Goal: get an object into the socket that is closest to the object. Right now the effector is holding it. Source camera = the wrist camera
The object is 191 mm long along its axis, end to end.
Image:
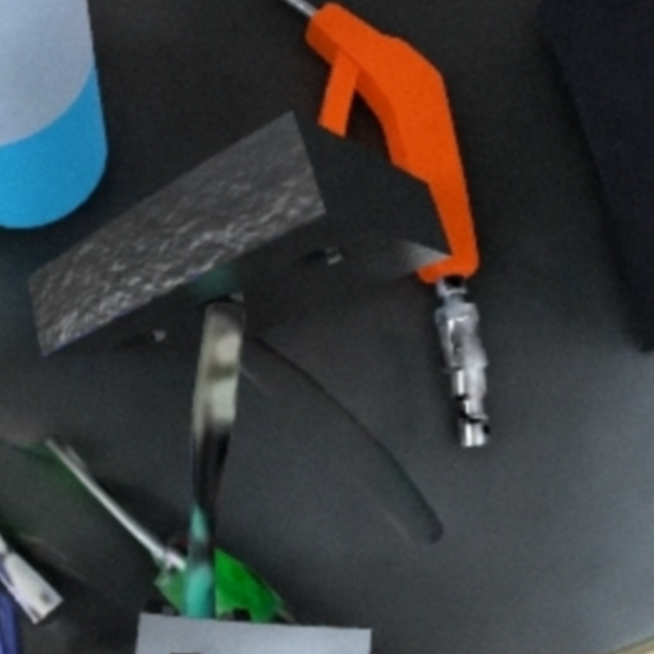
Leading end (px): (226, 307)
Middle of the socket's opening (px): (222, 302)
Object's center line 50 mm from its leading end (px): (202, 482)
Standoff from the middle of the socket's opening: 4 mm
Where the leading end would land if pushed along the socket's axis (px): (222, 294)
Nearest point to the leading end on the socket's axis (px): (226, 315)

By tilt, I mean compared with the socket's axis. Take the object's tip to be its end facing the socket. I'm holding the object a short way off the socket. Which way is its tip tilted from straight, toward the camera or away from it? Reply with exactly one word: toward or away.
away

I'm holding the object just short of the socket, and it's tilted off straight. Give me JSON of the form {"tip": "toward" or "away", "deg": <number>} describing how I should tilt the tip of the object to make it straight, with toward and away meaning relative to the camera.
{"tip": "toward", "deg": 4}

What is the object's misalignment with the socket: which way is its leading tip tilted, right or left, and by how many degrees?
Right, 21 degrees

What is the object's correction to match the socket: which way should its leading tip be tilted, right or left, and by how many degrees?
Left, 21 degrees

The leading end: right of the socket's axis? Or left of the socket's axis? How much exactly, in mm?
Right, 1 mm

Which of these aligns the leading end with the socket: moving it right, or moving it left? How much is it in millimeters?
Left, 1 mm

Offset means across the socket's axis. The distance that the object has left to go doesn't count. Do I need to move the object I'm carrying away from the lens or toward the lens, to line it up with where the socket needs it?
I need to move it away from the lens.

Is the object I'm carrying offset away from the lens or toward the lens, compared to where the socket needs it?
It's offset toward the lens.
